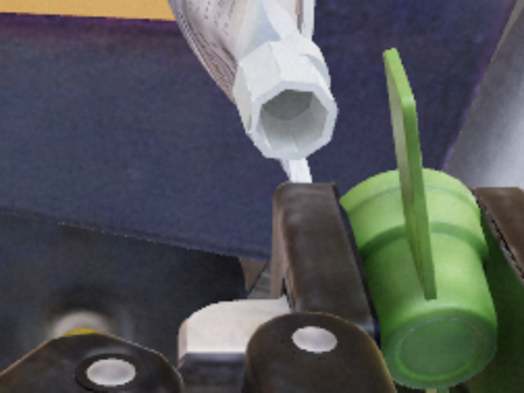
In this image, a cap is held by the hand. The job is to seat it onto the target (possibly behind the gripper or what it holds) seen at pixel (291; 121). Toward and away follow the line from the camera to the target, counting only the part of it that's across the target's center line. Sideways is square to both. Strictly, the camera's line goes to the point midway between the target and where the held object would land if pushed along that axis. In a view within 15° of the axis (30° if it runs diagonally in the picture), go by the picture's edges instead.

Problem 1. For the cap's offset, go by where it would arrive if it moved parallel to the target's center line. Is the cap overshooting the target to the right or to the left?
right

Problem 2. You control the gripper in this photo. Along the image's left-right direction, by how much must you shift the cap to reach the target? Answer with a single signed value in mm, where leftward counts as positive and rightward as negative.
+7.2 mm

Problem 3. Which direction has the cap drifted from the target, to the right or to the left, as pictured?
It has drifted to the right.

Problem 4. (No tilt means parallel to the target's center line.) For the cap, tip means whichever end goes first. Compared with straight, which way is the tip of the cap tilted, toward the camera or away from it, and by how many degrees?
Toward the camera, 8°

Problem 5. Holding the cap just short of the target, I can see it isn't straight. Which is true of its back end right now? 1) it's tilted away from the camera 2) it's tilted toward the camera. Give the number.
1

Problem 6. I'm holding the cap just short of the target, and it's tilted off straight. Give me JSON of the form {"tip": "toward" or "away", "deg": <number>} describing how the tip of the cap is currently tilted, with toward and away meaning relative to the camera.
{"tip": "toward", "deg": 8}

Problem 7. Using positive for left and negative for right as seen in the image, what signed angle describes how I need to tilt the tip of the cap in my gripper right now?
4°
